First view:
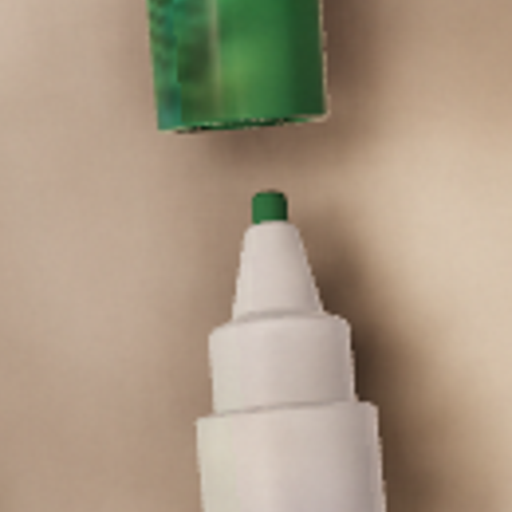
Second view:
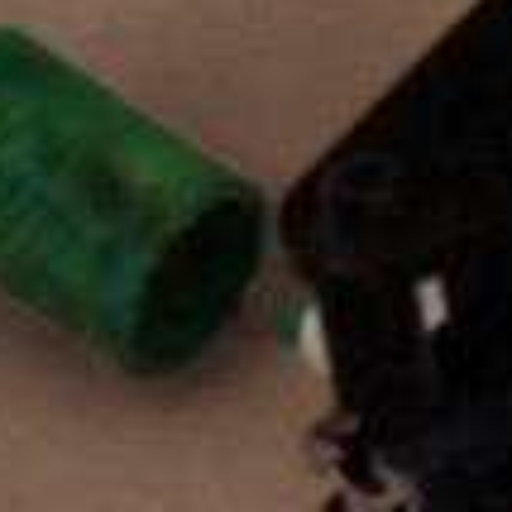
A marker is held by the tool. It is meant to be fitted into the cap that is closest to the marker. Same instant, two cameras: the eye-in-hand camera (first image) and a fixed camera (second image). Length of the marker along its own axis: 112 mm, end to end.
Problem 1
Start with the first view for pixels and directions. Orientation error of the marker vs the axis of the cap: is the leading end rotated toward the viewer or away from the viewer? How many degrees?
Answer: 19° away
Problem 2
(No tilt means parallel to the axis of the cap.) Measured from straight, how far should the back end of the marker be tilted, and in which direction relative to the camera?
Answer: 19°, away from the camera
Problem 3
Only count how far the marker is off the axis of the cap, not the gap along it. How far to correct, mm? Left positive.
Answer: 1.9 mm
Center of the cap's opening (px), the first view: (243, 125)
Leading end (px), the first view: (268, 194)
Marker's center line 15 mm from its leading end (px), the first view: (279, 341)
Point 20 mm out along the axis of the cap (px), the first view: (260, 322)
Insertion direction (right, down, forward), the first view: [-0.07, -0.95, -0.31]
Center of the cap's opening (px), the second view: (196, 282)
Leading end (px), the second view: (286, 318)
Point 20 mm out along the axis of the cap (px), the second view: (404, 417)
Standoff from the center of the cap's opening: 7.1 mm
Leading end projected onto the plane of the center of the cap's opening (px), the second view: (213, 270)
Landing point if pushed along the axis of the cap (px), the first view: (262, 123)
